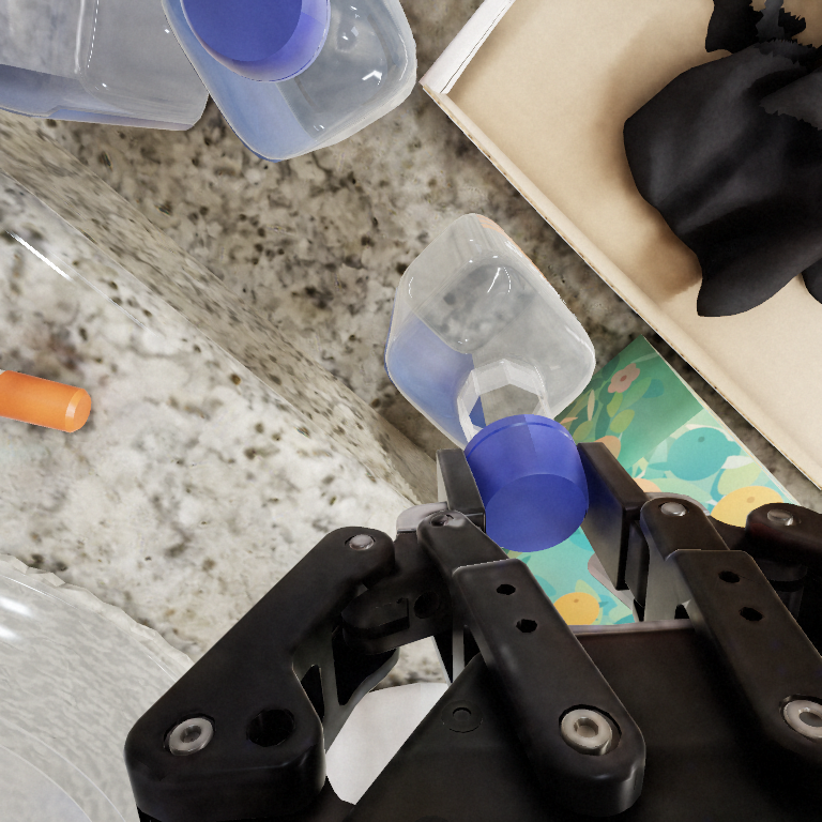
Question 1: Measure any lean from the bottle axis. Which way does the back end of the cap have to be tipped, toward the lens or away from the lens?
Toward the lens

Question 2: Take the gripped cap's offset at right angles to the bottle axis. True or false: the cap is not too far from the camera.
False
